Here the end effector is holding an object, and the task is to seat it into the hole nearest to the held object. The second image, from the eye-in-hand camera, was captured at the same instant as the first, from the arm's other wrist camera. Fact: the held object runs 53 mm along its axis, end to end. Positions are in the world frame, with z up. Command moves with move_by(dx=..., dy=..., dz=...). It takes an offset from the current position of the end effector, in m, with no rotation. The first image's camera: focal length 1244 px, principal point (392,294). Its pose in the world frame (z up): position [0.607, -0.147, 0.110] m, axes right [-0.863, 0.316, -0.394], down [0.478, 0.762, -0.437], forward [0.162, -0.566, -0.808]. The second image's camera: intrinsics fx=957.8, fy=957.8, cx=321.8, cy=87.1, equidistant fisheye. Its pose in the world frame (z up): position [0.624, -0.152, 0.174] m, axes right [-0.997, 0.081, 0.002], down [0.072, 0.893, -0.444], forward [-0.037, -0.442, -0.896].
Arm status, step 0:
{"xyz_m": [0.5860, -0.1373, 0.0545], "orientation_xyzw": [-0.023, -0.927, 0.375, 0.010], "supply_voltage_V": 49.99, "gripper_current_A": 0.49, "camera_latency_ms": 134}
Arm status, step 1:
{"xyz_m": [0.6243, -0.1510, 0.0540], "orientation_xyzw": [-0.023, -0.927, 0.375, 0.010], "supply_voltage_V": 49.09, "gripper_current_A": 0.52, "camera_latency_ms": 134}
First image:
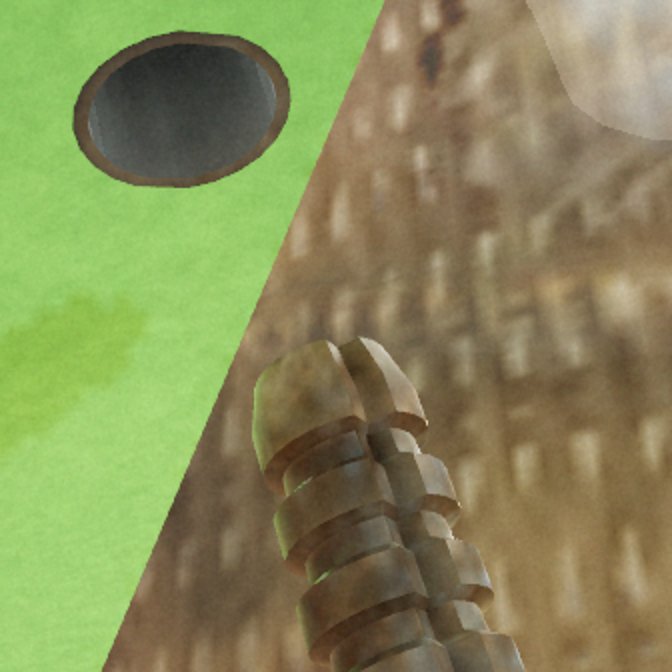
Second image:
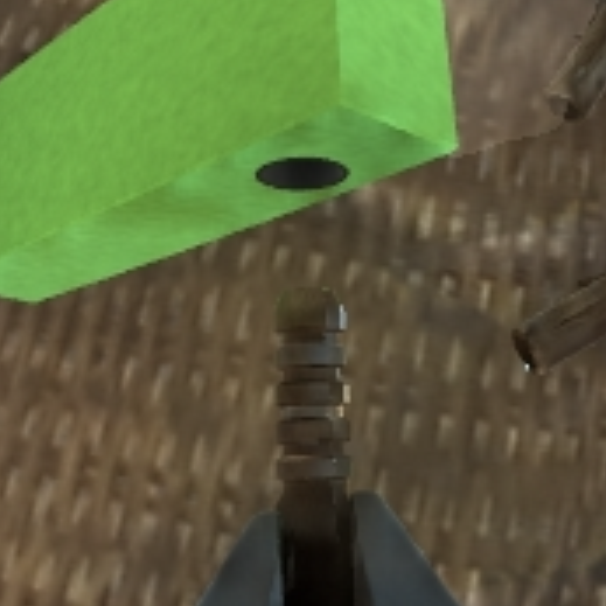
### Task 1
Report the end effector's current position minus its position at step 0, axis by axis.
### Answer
[0.0383, -0.0137, -0.0005]
